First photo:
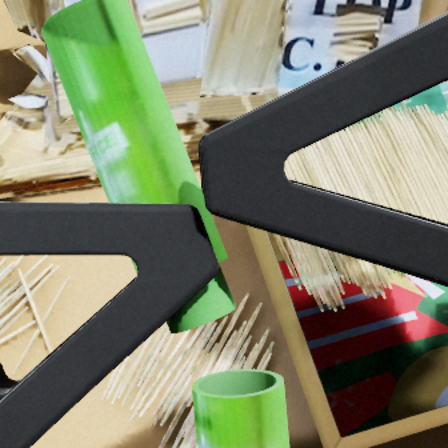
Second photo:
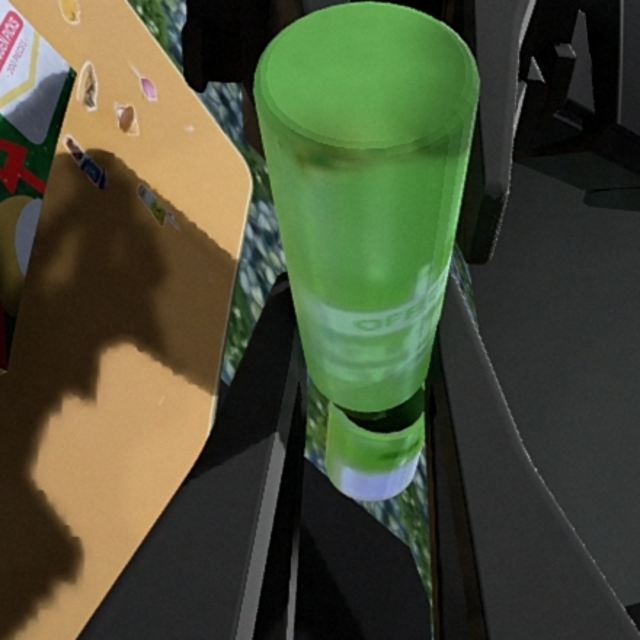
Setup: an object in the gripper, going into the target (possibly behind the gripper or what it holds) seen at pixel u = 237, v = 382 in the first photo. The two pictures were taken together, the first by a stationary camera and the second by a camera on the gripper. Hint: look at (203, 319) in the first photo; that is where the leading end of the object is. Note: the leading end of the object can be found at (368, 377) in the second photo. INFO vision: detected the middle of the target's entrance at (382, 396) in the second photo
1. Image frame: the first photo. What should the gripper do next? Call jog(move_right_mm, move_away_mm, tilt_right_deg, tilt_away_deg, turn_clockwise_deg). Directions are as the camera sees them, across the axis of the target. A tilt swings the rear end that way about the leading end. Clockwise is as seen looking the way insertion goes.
jog(5.6, -3.5, 16, -5, 0)
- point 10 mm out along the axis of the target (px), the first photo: (232, 335)
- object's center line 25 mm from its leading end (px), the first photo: (159, 208)
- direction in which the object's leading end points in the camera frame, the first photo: [0.37, 0.93, 0.01]
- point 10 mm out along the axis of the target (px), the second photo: (388, 363)
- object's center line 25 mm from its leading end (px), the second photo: (368, 309)
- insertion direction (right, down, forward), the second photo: [-0.07, 0.77, 0.63]
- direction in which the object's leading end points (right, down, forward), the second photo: [0.02, 0.57, 0.82]
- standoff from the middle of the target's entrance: 13.0 mm
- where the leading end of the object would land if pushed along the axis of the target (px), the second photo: (362, 421)
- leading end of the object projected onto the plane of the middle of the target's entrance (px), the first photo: (209, 380)

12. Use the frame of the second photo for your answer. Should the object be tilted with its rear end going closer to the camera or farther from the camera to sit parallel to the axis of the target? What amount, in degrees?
16.3 degrees farther

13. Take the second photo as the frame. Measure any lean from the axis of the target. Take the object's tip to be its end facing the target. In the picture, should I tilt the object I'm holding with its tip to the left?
Yes

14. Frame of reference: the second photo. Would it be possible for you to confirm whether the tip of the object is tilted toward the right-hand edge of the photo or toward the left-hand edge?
It is tilted toward the right-hand edge.
